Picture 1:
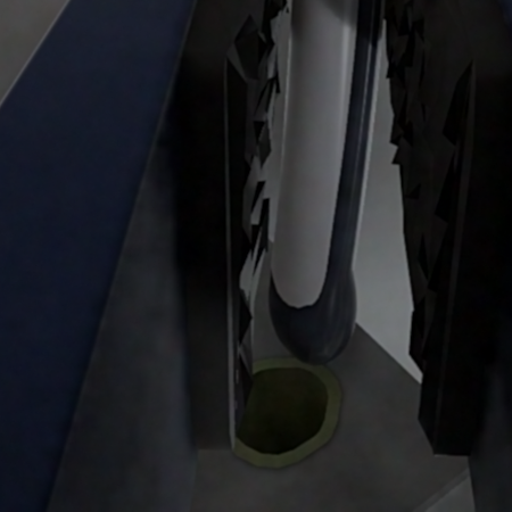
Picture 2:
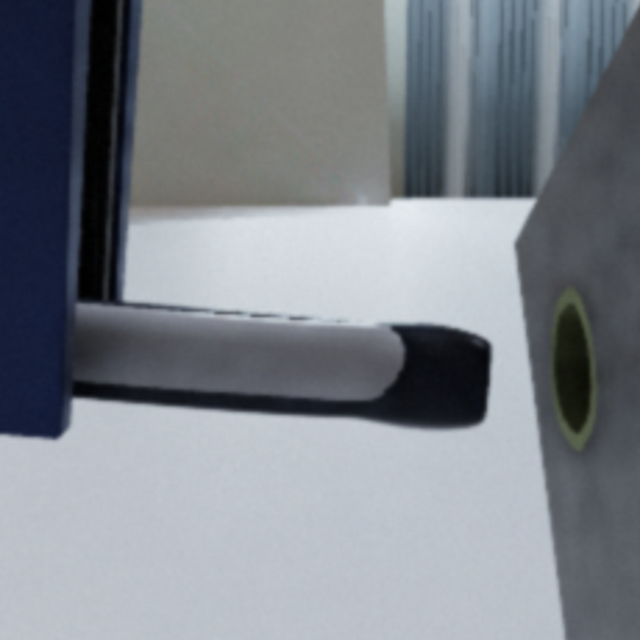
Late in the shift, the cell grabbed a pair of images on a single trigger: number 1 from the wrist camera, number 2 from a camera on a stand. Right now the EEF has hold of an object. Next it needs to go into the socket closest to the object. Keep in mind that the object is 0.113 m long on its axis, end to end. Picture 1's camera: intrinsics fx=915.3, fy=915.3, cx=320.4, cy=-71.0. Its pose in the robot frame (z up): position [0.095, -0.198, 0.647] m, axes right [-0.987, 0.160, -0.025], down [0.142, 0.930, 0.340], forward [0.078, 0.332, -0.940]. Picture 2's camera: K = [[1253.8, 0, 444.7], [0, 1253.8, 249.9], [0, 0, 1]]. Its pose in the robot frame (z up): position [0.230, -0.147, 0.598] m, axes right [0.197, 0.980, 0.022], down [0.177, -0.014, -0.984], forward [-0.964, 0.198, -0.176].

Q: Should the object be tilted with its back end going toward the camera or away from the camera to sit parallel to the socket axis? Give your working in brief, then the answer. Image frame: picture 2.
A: If it were straight, the object would be seen about 77° from end-on
It's seen about 87° from end-on
Its back end leans 87 - 77 = 10° away from the camera, so its leading end points toward the camera
Final answer: Toward

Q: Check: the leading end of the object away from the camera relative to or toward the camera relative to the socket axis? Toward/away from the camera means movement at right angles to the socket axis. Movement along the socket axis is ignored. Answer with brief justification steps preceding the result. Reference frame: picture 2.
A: Picture 2: leading end at (488, 382), socket at (571, 368)
Picture 1: leading end at (310, 338), socket at (277, 407)
Let g be the gap along the axis, d the offset away from picture 2's camera, and s the offset downward in picture 2
s ≈ 1.1 mm
In picture 2 it looks 8.5 mm out along the axis: 0.96 g + 0.29 d = 8.5
In picture 1 it looks 5.5 mm across the axis (right is positive): 1.0 d - 0.03 s = 5.5
Solving: g = 7.2 mm, d = 5.5 mm
Final answer: Away

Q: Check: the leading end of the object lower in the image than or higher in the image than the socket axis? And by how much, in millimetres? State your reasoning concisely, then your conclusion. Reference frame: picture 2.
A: Leading end at (488, 382), socket at (571, 368)
Gap along the axis ≈ 7.2 mm
Pushed straight in, it lands at (556, 380)
Its miss has a component of 11.3 px down in the image
Scale that way ≈ 10.02 px/mm
Offset = 11.3 / 10.02 = 1.1 mm
Final answer: Lower, 1.1 mm
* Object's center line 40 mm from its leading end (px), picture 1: (327, 46)
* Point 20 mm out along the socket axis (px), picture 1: (245, 270)
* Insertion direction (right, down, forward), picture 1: [0.16, 0.93, 0.33]
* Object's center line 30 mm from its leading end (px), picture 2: (193, 353)
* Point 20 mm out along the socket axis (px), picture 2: (369, 375)
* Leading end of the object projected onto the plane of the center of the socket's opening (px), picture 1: (320, 385)

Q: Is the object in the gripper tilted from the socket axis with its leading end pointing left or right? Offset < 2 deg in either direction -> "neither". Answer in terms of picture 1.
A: Left

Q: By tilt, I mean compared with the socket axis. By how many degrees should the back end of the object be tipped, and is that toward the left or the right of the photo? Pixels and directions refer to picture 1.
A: 11°, toward the left.

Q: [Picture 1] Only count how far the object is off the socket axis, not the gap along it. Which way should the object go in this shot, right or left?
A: It should go left.

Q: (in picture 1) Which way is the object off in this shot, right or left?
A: It's off to the right.
